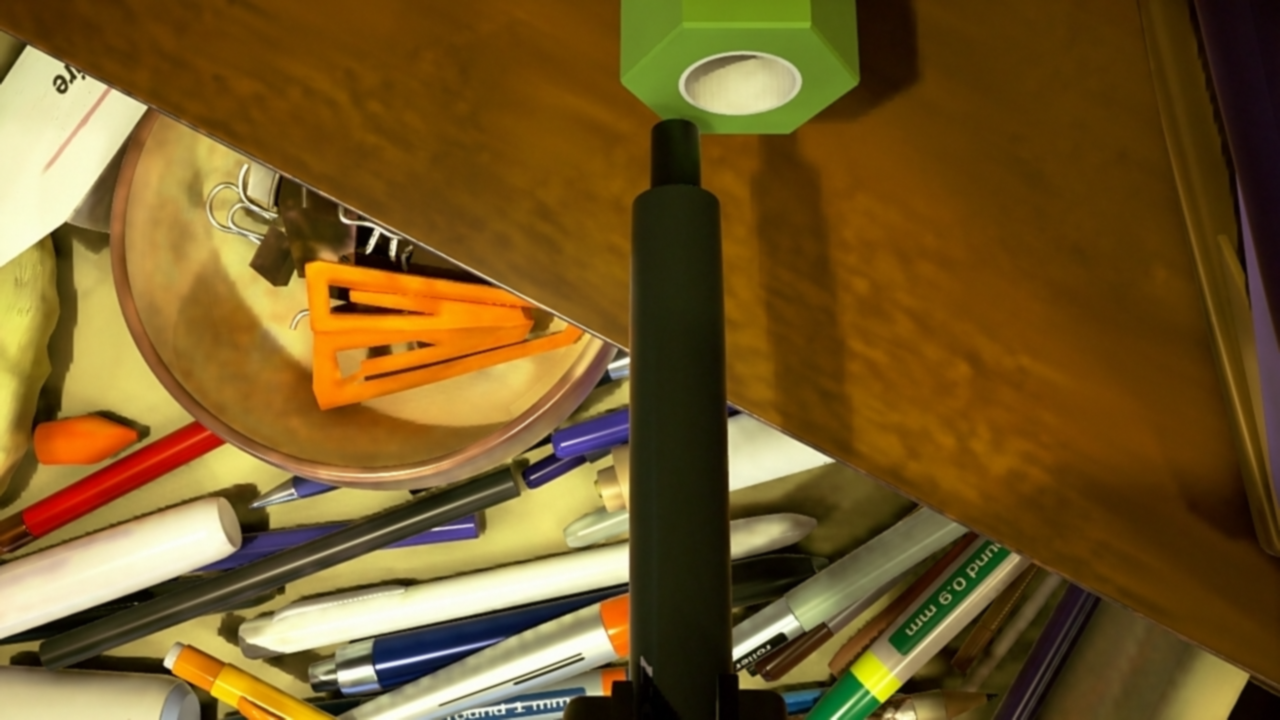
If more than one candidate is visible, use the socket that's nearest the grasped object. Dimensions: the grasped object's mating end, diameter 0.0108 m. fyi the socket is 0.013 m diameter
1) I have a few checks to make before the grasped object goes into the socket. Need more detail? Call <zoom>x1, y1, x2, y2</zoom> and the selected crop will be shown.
<zoom>490, 0, 1010, 520</zoom>
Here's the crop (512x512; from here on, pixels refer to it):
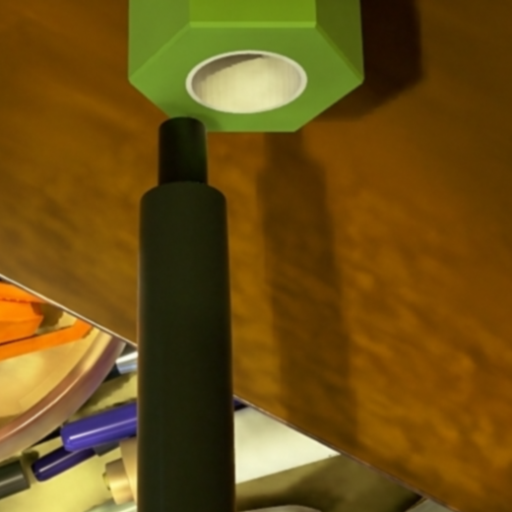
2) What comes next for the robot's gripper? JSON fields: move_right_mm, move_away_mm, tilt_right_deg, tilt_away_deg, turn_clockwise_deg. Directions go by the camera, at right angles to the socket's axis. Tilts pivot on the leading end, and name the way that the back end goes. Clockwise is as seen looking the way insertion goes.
{"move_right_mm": 7.7, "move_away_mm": -4.7, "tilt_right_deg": 0, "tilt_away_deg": 2, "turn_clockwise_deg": 0}
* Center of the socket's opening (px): (246, 83)
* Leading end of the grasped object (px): (182, 128)
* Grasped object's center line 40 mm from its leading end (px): (185, 442)
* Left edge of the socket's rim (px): (191, 84)
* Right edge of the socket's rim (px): (301, 81)
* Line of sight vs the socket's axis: 59.6°
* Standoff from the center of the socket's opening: 3.2 mm
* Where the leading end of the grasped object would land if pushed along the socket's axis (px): (182, 104)
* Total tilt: 2.3°
